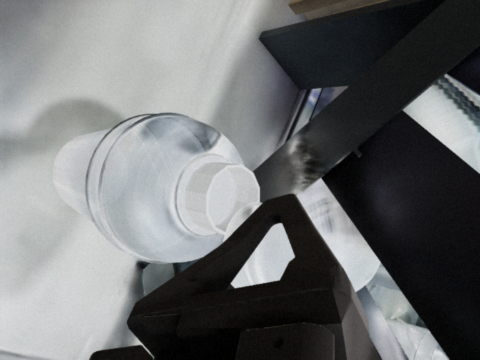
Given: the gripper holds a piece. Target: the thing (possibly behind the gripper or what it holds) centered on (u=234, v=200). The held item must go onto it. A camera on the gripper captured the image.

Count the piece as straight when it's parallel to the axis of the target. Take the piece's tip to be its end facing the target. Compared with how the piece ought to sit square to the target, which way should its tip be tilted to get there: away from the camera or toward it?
Away from the camera
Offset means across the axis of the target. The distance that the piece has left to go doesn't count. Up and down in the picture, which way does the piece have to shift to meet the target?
Up
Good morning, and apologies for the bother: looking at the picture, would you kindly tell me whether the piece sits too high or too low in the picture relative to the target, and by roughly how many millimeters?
Too low, by 19.6 mm
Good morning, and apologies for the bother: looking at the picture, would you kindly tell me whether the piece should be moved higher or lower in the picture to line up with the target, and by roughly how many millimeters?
Higher, by 19.6 mm
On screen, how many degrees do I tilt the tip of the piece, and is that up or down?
5°, up
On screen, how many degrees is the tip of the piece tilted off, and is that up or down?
5°, down
